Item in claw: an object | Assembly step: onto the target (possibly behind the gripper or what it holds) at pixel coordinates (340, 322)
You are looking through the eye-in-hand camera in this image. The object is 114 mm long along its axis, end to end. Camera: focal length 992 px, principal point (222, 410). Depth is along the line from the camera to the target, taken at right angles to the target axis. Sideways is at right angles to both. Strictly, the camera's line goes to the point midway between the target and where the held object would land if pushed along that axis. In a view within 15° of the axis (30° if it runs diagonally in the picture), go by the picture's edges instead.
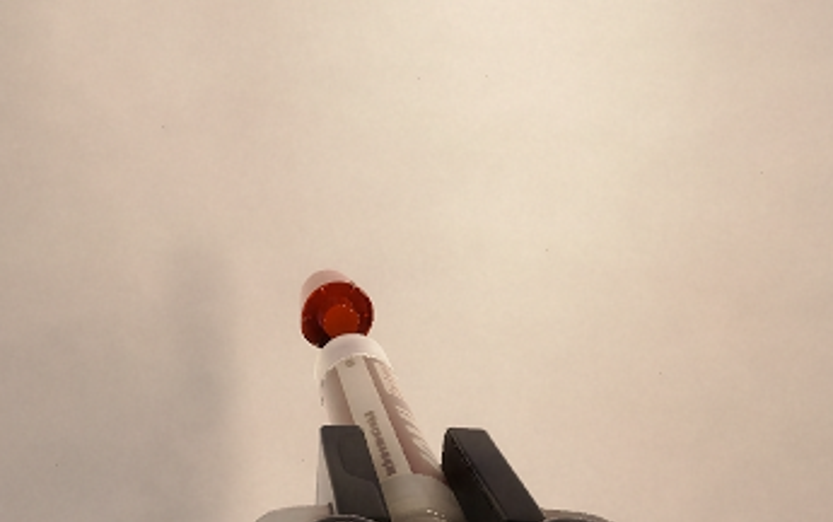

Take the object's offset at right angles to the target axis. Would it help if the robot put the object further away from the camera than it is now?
No
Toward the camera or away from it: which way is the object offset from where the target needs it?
Away
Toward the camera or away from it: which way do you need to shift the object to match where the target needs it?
Toward
